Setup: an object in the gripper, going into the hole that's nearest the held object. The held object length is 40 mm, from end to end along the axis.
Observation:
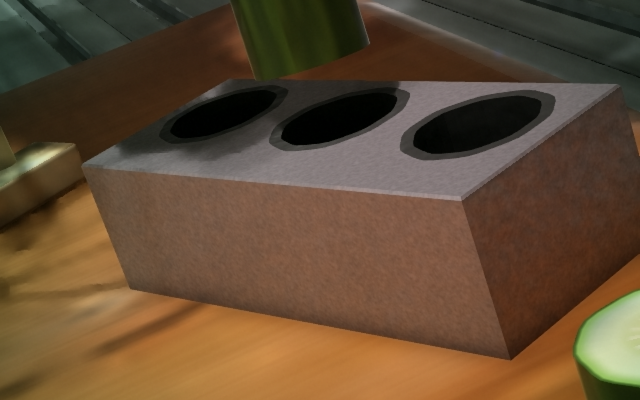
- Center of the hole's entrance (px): (338, 118)
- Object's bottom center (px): (311, 62)
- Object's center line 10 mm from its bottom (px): (298, 19)
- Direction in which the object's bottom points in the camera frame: [0.30, 0.94, 0.18]
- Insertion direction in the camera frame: [0.31, 0.89, 0.35]
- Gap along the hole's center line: 13.8 mm
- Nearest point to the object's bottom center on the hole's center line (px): (319, 62)
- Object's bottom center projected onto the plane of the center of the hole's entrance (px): (330, 117)

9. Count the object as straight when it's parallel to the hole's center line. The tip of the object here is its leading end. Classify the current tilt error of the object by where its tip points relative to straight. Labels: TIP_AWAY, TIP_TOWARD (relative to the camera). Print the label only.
TIP_TOWARD

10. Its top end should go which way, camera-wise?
Toward the camera.

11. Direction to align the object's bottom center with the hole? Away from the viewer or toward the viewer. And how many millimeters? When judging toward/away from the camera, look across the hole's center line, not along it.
2.8 mm toward
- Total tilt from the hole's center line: 10 degrees
